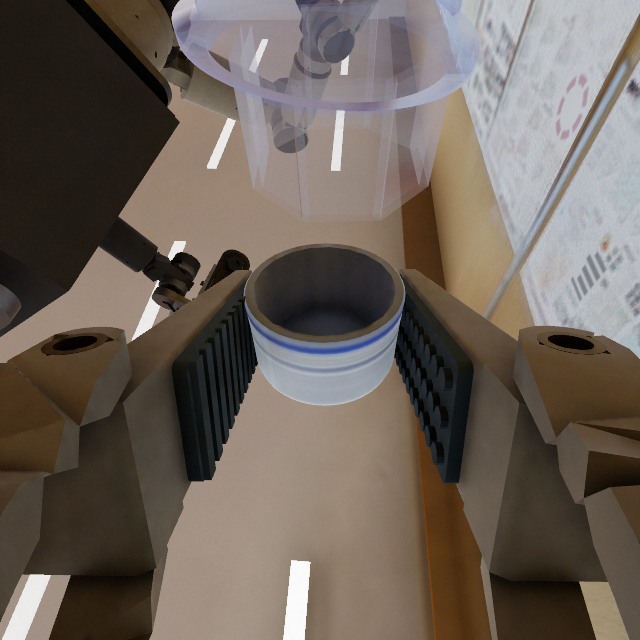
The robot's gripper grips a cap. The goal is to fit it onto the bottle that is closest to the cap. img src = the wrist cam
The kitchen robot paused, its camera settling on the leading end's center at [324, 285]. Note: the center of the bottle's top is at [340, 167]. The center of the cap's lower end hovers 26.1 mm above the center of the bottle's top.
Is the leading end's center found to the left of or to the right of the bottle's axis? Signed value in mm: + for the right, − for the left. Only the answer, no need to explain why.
-3.1
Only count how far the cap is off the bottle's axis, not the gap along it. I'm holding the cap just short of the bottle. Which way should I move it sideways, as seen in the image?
Right.
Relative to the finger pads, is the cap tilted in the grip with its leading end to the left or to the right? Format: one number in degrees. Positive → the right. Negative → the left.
0
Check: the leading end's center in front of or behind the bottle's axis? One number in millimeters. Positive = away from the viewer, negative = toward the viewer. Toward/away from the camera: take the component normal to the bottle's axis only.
-2.0
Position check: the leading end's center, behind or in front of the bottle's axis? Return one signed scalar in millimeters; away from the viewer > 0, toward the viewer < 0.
-2.0
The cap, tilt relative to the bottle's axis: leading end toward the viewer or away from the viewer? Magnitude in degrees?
away, 11°
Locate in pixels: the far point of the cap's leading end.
[324, 242]
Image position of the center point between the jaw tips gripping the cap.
[325, 309]
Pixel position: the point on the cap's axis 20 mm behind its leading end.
[325, 349]
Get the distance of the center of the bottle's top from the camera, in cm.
6.6 cm
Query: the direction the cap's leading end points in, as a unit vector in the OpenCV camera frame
[-0.02, -0.73, -0.68]
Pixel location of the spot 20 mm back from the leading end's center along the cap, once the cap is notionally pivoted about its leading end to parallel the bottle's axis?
[325, 338]
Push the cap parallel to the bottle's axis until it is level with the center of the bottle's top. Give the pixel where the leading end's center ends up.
[320, 174]
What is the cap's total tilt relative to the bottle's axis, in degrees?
11°
